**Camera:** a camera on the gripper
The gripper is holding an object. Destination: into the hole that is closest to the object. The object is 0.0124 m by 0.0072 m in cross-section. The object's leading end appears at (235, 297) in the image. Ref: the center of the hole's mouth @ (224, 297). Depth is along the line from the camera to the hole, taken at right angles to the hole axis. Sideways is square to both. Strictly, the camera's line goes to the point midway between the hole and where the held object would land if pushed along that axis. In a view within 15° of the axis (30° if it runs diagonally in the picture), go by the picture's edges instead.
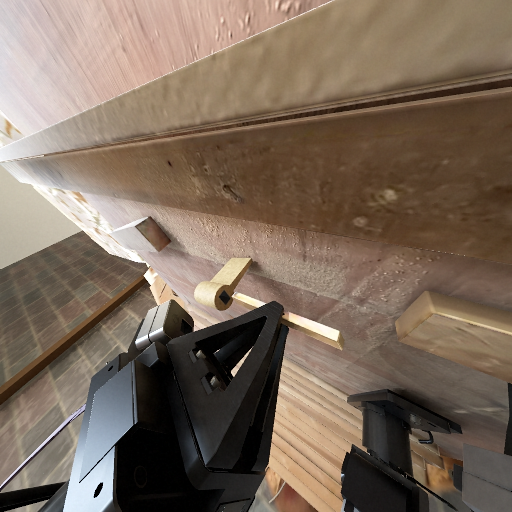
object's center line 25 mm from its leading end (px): (253, 304)
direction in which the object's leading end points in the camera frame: [-0.75, -0.09, 0.65]
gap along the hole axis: 14.1 mm
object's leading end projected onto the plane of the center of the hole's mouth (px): (226, 295)
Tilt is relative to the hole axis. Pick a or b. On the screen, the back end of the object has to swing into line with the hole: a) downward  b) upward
b
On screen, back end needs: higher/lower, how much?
Higher, 6°
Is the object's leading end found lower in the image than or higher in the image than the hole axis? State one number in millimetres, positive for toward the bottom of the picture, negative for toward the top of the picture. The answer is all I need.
-3.0
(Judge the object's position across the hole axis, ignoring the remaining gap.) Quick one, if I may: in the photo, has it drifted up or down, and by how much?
Up, 3.0 mm
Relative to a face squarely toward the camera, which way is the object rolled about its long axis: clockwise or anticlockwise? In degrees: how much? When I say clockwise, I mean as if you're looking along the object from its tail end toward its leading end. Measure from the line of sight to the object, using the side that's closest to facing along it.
Unclear from this view: probably between 44° clockwise and 16° clockwise. I'd look again from closer, or from another side.
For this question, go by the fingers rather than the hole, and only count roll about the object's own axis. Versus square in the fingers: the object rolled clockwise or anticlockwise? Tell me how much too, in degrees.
Hard to tell from this view: somewhere between 4° clockwise and 25° anticlockwise. I'd look again from closer, or from another side.
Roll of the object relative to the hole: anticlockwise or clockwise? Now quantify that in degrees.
Unclear from this view: probably between 22° clockwise and 7° anticlockwise. I'd look again from closer, or from another side.
